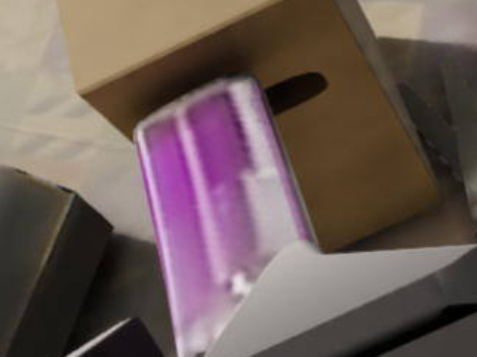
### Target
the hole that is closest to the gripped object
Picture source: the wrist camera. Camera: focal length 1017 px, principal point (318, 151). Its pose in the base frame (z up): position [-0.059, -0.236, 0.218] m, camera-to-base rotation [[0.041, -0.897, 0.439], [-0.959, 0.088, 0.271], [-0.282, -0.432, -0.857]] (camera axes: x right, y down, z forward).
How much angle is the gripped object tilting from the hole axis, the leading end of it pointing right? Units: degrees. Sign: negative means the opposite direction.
1.1
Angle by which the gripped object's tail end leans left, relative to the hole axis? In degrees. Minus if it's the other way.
1.1
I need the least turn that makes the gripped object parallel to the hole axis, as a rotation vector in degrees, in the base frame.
[4, -12, -1]
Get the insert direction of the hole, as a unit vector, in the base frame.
[0.94, 0.35, 0.00]
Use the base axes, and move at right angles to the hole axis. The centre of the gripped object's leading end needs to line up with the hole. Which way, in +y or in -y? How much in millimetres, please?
-y, 8 mm
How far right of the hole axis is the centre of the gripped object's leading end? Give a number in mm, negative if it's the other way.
-11
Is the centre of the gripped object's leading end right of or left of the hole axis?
left
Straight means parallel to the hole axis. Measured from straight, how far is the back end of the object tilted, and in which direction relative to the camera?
12.7°, toward the camera
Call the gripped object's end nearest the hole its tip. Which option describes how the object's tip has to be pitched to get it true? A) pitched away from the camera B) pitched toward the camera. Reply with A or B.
B
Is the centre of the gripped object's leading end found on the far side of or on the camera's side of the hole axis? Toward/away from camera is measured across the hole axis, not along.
camera's side
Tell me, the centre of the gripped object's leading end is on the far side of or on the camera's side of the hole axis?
camera's side
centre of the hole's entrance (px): (262, 106)
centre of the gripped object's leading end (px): (195, 106)
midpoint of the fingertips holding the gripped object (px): (235, 321)
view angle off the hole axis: 56.2 deg
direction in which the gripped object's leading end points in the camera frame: [-0.25, -0.69, 0.68]
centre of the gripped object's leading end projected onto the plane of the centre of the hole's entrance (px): (190, 89)
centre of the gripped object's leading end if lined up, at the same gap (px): (267, 122)
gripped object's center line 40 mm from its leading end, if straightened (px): (258, 321)
